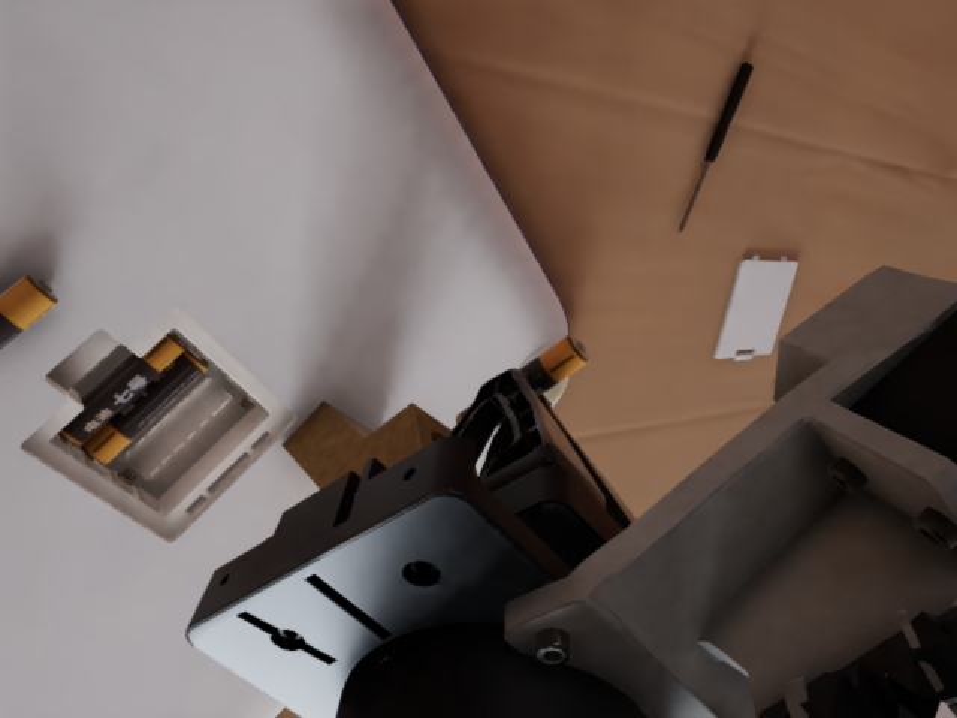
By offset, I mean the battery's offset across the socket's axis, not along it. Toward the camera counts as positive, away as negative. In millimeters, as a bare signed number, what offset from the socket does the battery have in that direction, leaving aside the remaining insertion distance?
2.9
